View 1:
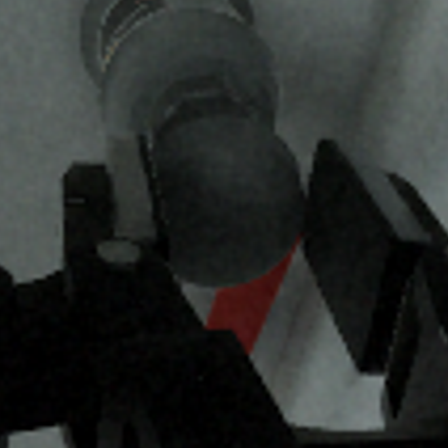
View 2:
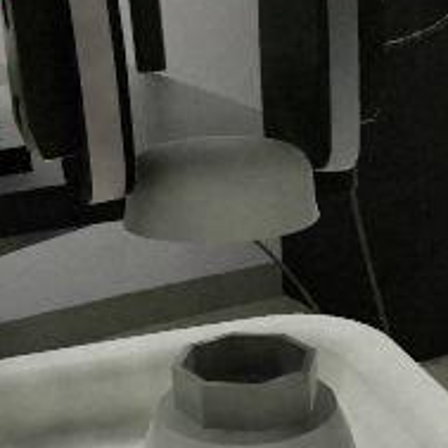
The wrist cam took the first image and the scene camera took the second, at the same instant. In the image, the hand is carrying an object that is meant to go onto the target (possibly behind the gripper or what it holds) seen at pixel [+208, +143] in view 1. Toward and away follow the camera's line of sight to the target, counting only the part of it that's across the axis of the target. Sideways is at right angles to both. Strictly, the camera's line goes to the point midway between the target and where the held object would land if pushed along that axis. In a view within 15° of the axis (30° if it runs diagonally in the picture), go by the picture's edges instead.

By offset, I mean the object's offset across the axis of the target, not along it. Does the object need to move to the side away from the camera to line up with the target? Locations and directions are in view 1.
Yes
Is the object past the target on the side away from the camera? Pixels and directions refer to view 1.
No
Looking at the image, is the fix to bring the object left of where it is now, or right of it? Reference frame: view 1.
The fix is to bring it right.
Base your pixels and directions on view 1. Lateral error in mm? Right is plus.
-1.7 mm
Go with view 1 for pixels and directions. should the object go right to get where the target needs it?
yes
